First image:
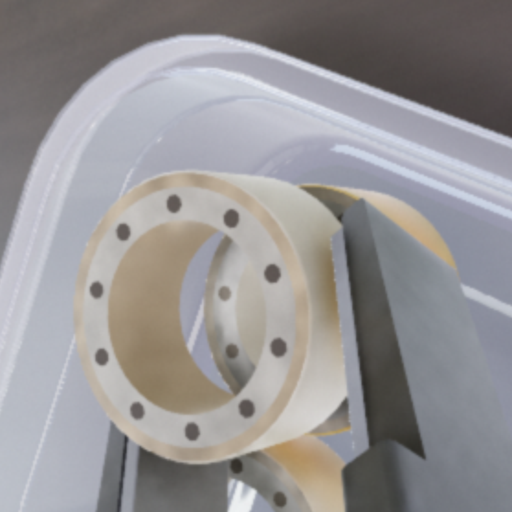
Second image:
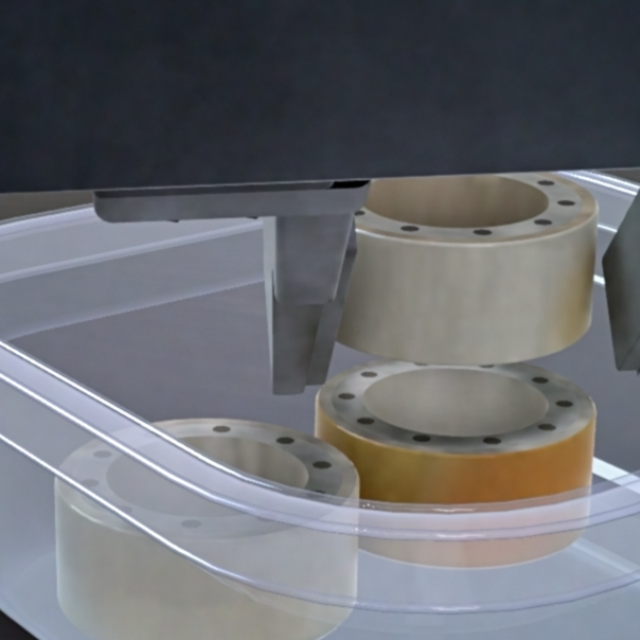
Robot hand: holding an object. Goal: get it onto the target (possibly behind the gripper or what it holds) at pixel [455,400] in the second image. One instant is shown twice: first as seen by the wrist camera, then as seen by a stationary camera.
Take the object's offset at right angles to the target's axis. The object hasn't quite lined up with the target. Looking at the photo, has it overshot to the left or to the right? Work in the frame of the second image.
It has overshot to the left.
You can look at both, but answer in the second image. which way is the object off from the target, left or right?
left
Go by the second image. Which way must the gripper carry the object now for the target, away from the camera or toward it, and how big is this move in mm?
Toward the camera, 1.1 mm.
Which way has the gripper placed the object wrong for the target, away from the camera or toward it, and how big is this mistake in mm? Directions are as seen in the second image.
Away from the camera, 1.1 mm.
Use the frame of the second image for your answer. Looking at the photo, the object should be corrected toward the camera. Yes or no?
Yes
